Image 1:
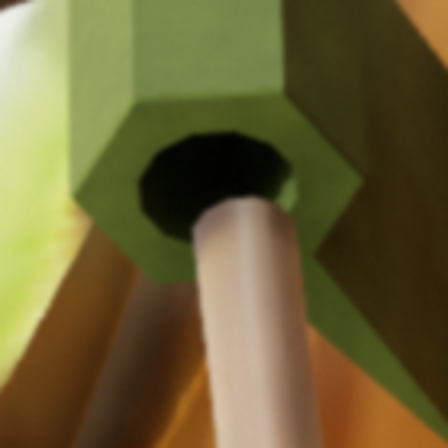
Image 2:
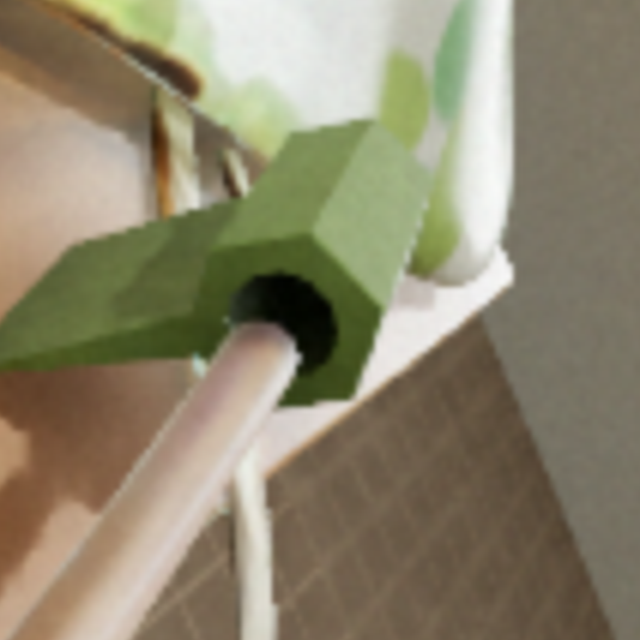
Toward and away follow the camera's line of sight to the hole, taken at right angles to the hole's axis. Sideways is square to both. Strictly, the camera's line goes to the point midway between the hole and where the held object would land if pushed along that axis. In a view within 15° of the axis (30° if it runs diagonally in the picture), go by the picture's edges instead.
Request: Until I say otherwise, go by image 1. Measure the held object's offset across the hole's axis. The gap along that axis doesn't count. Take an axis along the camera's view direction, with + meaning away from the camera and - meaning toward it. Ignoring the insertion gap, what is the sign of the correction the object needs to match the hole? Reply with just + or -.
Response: -
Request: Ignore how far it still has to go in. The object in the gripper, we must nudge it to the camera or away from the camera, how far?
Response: To the camera, 1 mm.
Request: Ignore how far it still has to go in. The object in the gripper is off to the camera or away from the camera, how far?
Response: Away from the camera, 1 mm.
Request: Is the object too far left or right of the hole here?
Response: right
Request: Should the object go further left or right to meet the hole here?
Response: left
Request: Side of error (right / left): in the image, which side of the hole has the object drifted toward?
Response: Right
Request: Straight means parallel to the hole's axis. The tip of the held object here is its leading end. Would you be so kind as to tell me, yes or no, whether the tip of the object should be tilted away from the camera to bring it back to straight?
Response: Yes
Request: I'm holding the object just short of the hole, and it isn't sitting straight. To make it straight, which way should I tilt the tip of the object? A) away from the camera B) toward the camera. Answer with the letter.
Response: A
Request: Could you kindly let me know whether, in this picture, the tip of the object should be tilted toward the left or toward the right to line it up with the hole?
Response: The tip should be tilted toward the right.
